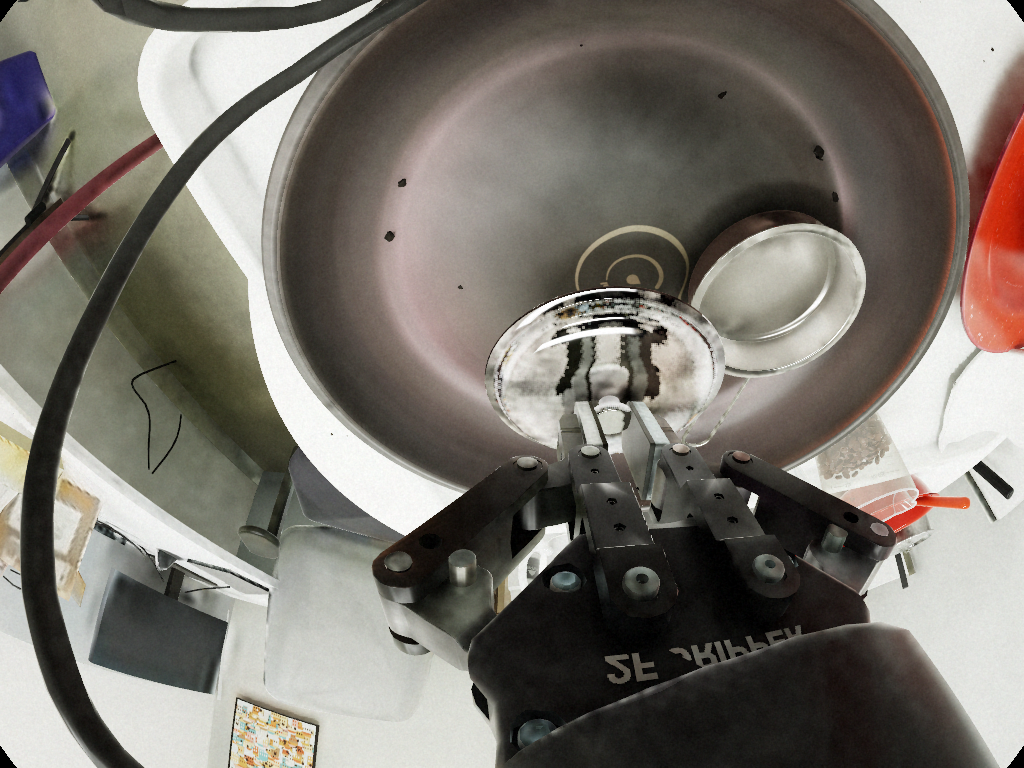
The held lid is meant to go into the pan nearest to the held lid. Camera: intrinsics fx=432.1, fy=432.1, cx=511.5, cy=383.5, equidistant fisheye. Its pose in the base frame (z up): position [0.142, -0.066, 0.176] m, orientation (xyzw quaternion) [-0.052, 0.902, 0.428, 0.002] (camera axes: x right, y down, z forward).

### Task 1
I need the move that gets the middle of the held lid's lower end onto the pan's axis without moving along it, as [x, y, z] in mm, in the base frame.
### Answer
[-17.4, -7.9, 0.0]
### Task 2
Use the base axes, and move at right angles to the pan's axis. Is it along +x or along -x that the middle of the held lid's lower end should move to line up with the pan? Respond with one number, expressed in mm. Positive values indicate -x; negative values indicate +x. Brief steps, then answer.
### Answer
Move right ≈ 19.1 mm, along [-0.92, -0.40, 0.00]
Move farther from the camera ≈ -0.3 mm, along [-0.40, 0.92, 0.00]
x: 19.1 × -0.92 + -0.3 × -0.4 = -17.5 mm
Final answer: 17.5
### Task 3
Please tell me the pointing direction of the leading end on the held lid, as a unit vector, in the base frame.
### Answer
[-0.01, 0.04, -1.00]
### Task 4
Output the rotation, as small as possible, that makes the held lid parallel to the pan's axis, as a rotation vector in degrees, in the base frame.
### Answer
[-2, -1, 0]
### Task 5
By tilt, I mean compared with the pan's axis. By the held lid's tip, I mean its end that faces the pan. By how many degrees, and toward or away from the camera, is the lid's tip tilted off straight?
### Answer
2 degrees, away from the camera.
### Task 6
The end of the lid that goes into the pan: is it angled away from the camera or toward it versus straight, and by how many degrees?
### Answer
Away from the camera, 2°
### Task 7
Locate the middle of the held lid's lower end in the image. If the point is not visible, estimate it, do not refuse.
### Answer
(607,385)
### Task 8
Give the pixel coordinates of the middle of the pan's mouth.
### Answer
(651,365)
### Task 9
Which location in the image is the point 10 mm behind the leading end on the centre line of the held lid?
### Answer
(609,404)
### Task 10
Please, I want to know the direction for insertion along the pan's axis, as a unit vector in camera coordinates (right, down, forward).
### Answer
[0.05, -0.77, 0.63]
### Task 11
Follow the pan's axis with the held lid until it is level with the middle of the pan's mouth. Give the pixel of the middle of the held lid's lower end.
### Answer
(605,373)
